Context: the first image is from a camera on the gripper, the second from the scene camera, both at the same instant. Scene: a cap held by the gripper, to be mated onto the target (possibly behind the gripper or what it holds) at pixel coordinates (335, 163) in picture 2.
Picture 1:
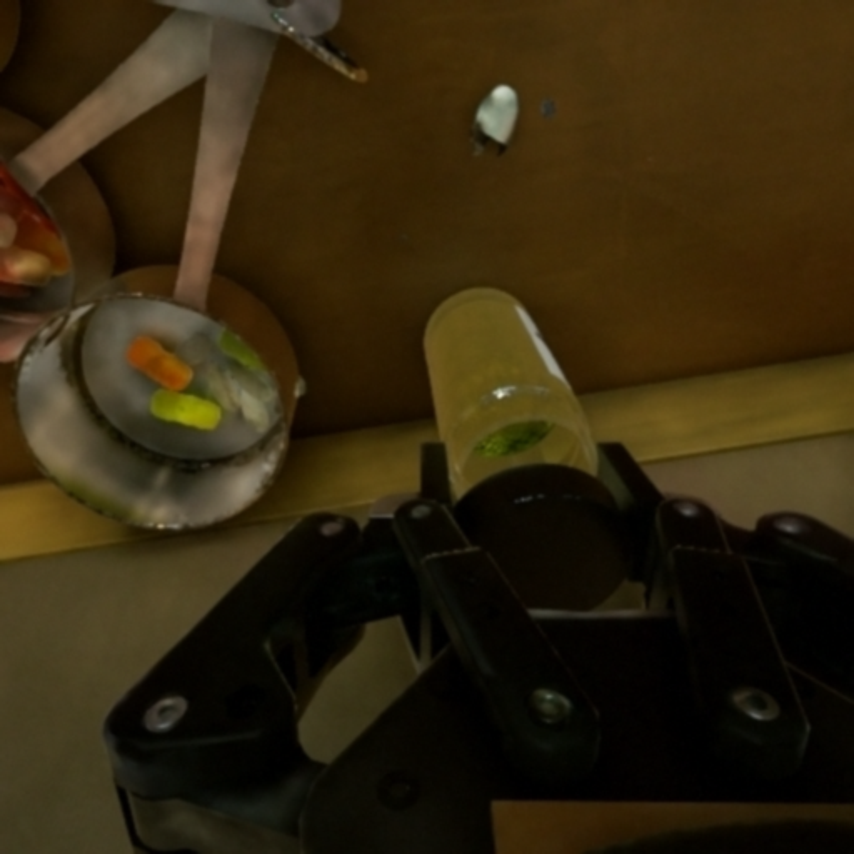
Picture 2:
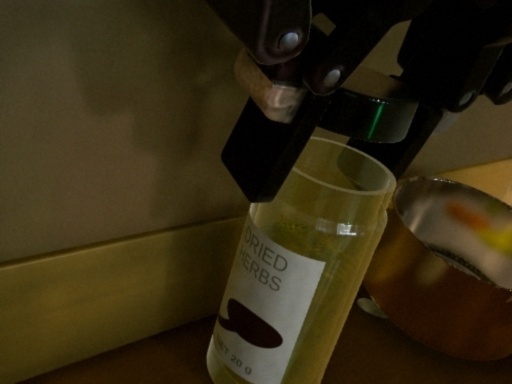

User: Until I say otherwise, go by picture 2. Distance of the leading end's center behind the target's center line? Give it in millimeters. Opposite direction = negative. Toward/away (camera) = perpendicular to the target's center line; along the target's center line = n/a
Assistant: 5.8
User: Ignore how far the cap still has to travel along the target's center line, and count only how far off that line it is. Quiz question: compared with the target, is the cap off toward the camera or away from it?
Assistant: Away from it
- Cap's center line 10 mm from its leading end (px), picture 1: [539, 561]
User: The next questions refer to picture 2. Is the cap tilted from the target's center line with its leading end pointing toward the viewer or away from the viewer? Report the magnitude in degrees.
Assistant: Toward, 2 degrees
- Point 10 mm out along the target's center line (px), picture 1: [534, 499]
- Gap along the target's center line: 13.5 mm
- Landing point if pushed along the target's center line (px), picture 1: [520, 497]
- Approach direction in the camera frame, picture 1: [-0.08, -0.54, 0.84]
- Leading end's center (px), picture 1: [531, 532]
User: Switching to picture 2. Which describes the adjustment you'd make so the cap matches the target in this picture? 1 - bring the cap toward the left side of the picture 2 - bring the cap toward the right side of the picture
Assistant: 2
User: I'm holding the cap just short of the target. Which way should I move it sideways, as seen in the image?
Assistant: Right.
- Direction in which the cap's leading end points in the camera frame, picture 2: [-0.28, 0.87, 0.41]
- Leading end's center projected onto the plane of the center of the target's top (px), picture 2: [321, 151]
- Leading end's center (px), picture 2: [335, 111]
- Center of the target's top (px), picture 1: [525, 475]
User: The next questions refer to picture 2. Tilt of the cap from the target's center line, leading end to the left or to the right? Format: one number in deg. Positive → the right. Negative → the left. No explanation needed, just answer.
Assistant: -1
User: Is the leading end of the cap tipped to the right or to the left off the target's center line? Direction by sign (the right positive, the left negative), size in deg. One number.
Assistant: -1
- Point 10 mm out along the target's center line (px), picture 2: [345, 132]
